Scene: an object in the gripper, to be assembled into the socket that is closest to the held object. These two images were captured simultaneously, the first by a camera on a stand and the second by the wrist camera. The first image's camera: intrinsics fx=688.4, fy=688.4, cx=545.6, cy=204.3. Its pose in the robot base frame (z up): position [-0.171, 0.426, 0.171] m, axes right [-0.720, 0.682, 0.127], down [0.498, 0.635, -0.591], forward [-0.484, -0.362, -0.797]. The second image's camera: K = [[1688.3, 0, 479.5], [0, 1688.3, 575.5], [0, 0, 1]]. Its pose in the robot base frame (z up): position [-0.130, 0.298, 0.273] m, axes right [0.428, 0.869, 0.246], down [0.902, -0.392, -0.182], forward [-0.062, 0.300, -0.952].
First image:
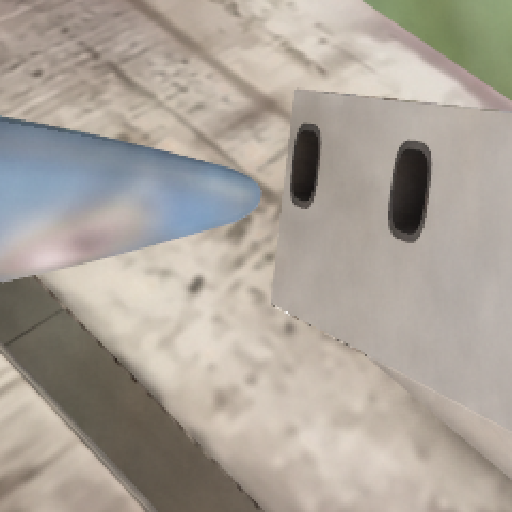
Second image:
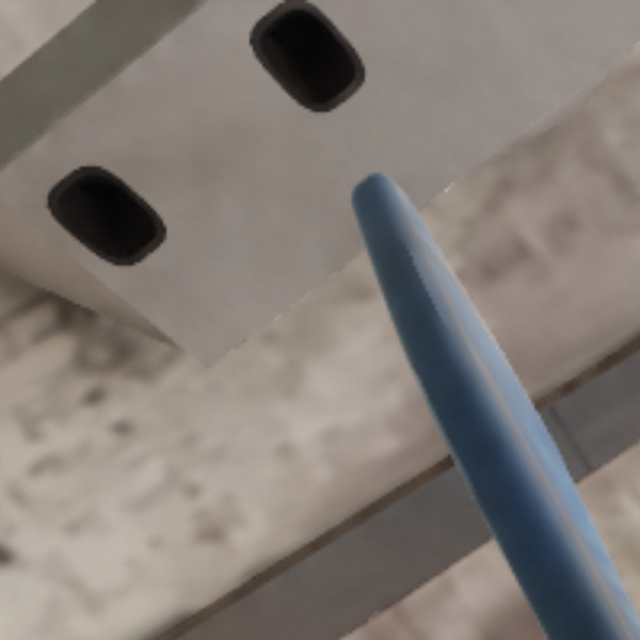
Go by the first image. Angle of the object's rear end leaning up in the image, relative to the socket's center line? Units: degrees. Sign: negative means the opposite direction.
-3.5
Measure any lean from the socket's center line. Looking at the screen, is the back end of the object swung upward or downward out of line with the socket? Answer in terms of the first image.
downward
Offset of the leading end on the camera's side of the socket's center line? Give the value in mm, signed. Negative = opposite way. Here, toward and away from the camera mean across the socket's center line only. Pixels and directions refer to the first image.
-0.4
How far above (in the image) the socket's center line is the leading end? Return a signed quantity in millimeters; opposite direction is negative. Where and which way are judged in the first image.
-1.6
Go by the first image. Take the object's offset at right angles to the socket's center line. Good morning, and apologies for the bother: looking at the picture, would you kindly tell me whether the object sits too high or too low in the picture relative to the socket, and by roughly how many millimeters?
Too low, by 1.6 mm
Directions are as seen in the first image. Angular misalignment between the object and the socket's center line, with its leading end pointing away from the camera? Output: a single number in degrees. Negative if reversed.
-0.7
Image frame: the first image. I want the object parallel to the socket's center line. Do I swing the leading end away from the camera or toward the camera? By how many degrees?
0.7 deg away
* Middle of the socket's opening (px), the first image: (409, 191)
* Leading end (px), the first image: (259, 194)
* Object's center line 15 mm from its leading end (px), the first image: (139, 196)
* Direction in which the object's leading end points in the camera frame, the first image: [0.67, -0.03, 0.75]
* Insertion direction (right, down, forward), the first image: [0.65, 0.03, 0.76]
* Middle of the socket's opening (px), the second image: (308, 57)
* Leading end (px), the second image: (370, 182)
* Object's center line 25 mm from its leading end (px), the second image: (441, 323)
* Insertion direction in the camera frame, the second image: [-0.32, -0.72, 0.62]
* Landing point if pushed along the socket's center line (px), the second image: (314, 66)
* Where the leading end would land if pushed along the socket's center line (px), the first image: (407, 200)
